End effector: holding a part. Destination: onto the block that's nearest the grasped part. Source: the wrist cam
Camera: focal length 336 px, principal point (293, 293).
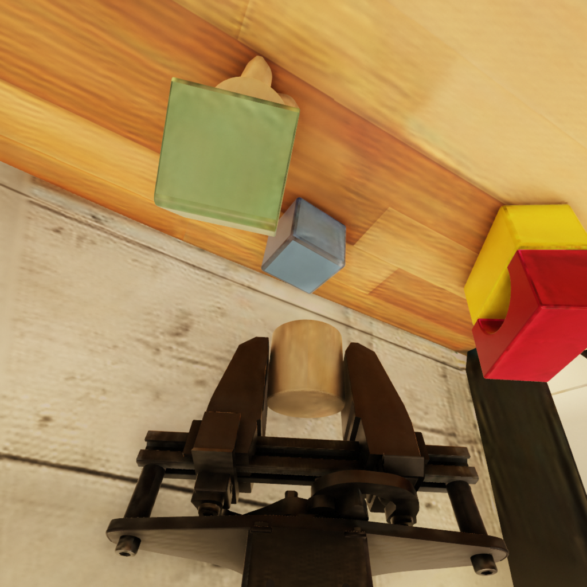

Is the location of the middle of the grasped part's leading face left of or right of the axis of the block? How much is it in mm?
Right, 6 mm

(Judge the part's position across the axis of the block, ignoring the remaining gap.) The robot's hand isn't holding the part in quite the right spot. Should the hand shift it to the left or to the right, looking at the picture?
It should shift it to the left.

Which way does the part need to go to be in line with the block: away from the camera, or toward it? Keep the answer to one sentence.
It needs to go toward the camera.

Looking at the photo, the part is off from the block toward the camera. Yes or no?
No

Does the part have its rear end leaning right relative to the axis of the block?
Yes

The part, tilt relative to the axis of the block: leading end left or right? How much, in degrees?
Left, 4°

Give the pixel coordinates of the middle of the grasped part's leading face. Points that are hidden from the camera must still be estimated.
(306, 337)

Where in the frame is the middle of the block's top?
(301, 268)

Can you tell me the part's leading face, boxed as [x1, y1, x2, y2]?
[271, 318, 341, 354]

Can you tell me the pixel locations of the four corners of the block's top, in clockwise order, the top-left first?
(291, 235), (346, 266), (310, 295), (259, 271)

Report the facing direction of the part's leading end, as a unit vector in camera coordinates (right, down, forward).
[0.04, -0.79, 0.61]

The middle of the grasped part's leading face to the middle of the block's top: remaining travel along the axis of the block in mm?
34 mm

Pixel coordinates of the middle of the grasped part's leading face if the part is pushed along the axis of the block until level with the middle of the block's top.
(312, 277)
